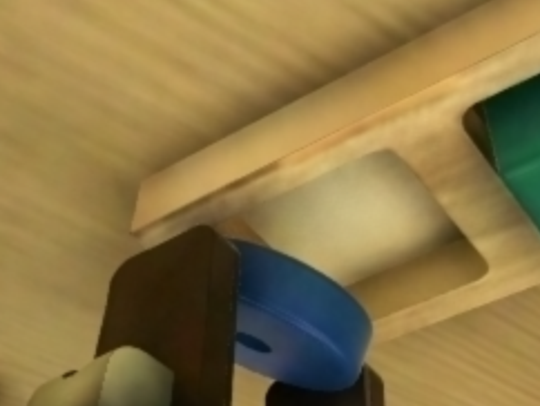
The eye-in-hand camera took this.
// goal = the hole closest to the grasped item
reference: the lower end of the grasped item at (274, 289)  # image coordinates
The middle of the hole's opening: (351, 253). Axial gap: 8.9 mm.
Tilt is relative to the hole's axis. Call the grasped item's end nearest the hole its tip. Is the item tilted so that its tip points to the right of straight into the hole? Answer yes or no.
yes
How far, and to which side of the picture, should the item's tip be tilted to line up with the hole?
21° to the left
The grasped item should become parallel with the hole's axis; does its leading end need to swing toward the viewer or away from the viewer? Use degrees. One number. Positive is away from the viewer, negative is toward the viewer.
16
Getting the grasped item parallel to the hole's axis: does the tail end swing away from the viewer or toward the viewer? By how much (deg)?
16 degrees toward
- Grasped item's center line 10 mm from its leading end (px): (251, 341)
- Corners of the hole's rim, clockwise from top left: (201, 232), (389, 144), (496, 274), (321, 341)
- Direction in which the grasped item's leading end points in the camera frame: [0.37, -0.78, 0.50]
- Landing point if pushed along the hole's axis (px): (275, 250)
